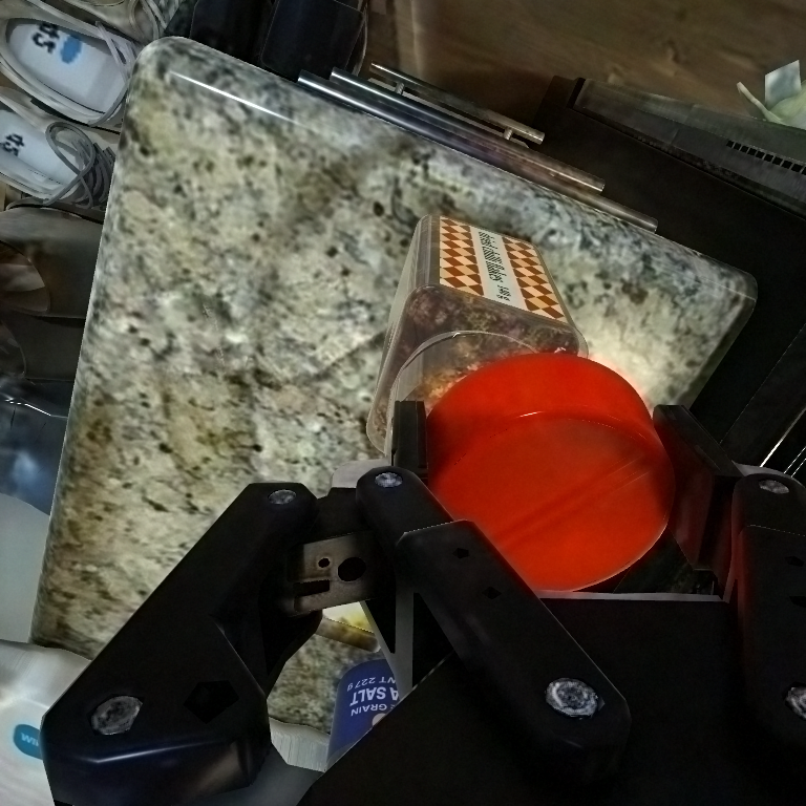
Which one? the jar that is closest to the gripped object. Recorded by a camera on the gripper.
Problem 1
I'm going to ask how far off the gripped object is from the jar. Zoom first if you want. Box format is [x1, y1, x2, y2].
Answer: [240, 200, 700, 660]
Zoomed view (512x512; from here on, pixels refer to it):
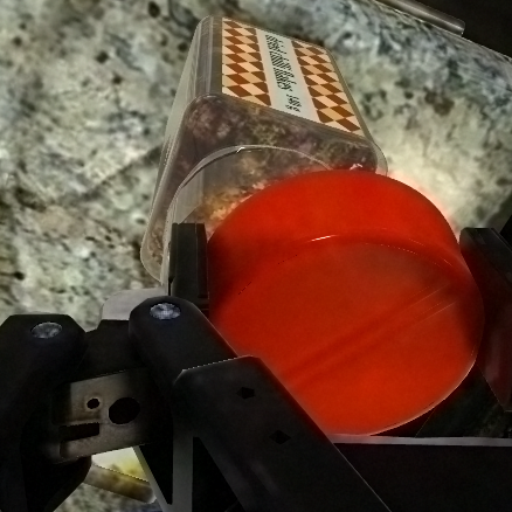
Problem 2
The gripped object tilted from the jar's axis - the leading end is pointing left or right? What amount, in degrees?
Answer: left, 0.6 degrees
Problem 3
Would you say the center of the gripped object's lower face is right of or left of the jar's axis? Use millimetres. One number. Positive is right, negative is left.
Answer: 13.4
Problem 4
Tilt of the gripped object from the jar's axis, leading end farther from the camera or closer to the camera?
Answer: closer
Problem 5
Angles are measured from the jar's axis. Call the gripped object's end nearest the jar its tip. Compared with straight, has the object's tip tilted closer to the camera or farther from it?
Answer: Closer to the camera.
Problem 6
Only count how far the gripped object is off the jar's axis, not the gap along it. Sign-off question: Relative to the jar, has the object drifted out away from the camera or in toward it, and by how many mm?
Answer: In toward the camera, 4.1 mm
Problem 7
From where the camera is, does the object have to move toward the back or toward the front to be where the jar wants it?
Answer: back
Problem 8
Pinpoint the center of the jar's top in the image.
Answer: [266, 280]
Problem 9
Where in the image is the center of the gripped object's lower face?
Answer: [326, 281]
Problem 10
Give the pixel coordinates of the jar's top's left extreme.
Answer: [162, 297]
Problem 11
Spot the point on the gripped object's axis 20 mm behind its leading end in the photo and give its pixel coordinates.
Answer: [341, 342]
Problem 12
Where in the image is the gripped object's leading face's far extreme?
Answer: [340, 374]
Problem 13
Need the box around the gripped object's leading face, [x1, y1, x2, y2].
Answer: [197, 168, 457, 375]
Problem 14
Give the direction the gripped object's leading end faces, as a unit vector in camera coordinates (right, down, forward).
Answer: [0.01, -0.54, 0.84]
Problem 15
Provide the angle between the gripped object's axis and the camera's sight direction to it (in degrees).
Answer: 38.2 degrees
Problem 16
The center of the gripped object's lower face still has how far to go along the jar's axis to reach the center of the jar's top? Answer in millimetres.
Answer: 11.3 mm
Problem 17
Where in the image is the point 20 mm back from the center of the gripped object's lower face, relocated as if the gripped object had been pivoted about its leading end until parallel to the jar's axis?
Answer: [339, 334]
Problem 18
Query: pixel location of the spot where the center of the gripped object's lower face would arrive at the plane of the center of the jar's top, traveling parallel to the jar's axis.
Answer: [320, 256]
